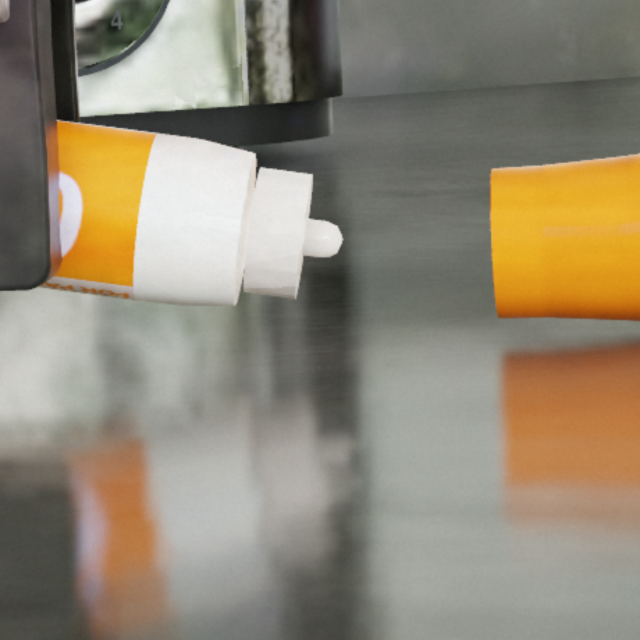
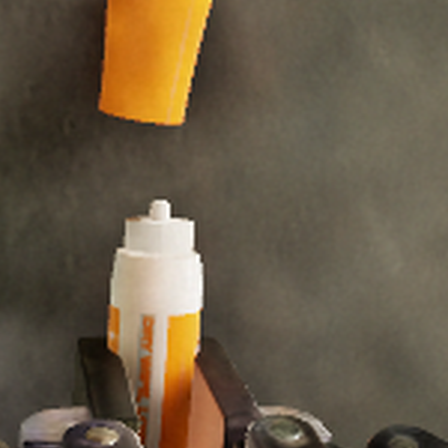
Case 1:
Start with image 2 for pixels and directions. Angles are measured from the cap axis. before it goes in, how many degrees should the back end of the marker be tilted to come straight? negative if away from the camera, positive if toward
-9°

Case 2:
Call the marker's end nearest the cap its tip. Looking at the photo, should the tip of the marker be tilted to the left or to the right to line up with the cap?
To the right.

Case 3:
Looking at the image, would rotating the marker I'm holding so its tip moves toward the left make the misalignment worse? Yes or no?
Yes

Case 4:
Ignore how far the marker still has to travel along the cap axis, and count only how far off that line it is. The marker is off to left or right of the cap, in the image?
Right
